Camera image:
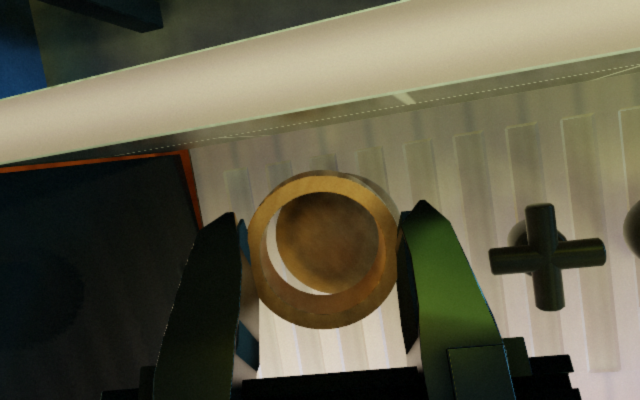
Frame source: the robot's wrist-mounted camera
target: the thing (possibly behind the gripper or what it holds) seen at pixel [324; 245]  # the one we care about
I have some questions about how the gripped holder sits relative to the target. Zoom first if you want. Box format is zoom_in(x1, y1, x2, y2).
zoom_in(260, 100, 470, 310)
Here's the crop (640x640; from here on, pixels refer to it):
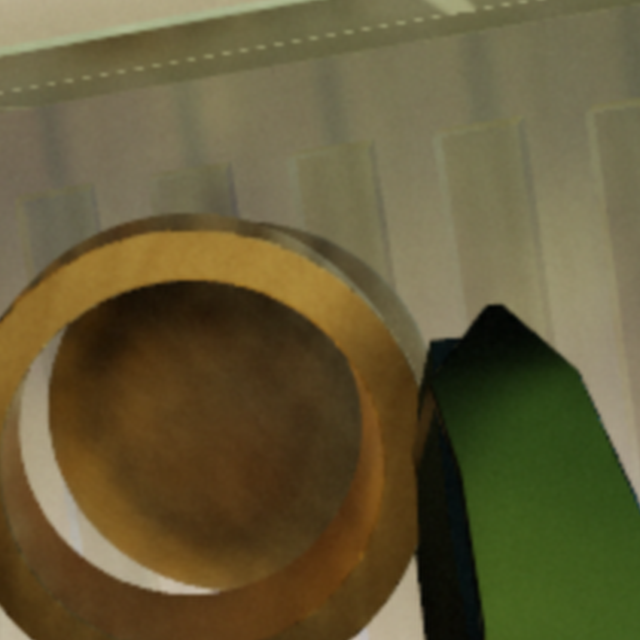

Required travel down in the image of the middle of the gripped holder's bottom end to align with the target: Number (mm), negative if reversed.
2

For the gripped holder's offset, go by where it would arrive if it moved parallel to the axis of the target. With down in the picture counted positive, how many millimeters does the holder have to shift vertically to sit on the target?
2 mm

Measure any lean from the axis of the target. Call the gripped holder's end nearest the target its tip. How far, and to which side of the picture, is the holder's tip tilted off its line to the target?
13° to the left

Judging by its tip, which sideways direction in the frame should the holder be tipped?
Right

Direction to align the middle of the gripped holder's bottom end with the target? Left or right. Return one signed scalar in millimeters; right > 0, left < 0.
0
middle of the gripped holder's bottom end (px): [190, 429]
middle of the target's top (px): [197, 443]
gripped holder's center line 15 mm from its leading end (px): [191, 468]
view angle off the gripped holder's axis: 13 degrees
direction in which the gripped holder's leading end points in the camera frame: [0.00, -0.14, 0.99]
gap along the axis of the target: 5 mm
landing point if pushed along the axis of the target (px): [201, 419]
